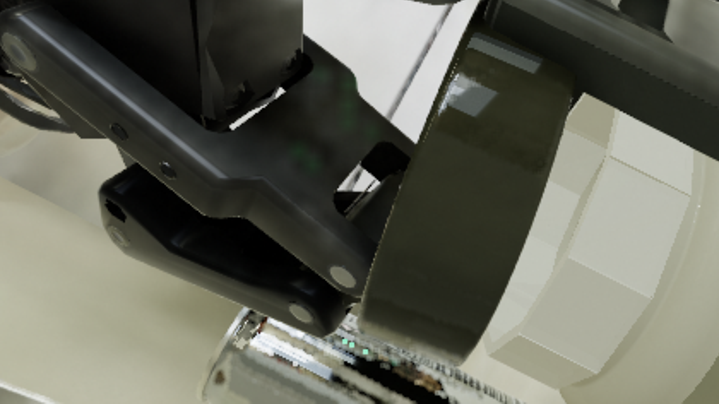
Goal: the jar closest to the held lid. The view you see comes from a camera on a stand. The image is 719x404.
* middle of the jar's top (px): (546, 201)
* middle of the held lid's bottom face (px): (512, 183)
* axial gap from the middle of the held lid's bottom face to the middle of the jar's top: 5.1 mm
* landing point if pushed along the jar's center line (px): (547, 200)

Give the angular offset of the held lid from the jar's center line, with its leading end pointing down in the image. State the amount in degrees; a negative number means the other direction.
-6

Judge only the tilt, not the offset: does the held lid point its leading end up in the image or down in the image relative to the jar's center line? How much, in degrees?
up, 6°
